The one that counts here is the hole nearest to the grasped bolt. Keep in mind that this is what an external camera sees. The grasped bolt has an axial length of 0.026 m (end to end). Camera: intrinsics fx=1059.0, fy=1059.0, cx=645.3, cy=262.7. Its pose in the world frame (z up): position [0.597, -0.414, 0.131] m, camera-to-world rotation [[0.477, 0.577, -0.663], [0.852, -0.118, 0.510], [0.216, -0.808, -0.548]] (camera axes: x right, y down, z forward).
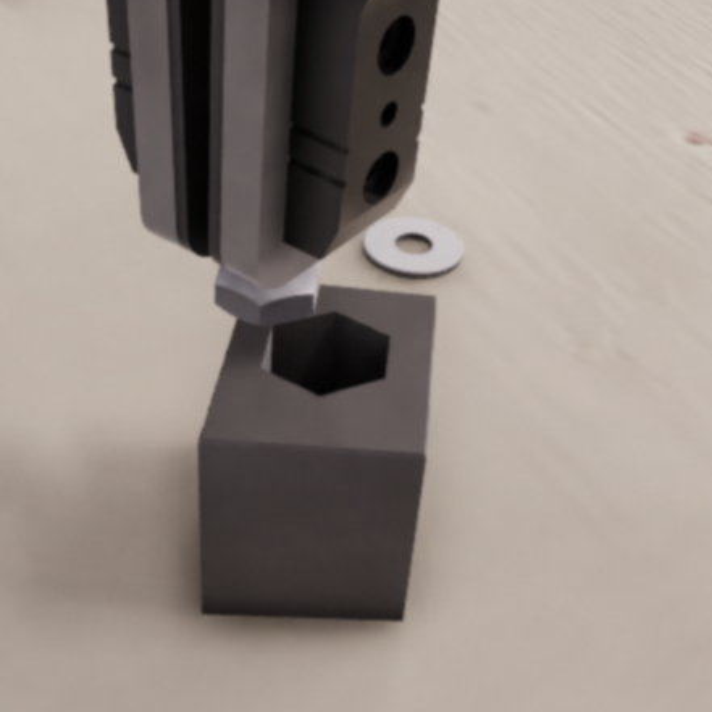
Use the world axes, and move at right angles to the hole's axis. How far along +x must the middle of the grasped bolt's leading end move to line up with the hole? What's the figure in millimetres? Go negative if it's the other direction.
4
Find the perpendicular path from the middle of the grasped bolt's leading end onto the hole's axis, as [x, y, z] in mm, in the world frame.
[3.9, 6.7, 0.0]
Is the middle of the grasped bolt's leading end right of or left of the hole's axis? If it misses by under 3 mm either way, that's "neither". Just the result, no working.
Left
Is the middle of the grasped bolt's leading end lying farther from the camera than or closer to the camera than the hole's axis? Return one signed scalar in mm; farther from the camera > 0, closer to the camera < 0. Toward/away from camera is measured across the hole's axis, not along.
2
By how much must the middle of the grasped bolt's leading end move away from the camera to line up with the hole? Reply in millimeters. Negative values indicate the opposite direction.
-2
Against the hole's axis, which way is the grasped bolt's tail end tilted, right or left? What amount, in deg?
0°
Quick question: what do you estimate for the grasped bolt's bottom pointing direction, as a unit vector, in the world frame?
[-0.02, 0.01, -1.00]
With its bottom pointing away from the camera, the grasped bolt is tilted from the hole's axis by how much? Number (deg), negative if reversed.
1
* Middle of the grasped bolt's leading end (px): [268, 295]
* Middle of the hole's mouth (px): [327, 351]
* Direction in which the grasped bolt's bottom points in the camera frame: [-0.22, 0.80, 0.57]
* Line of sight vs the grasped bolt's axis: 51°
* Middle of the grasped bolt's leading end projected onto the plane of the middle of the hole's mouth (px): [267, 340]
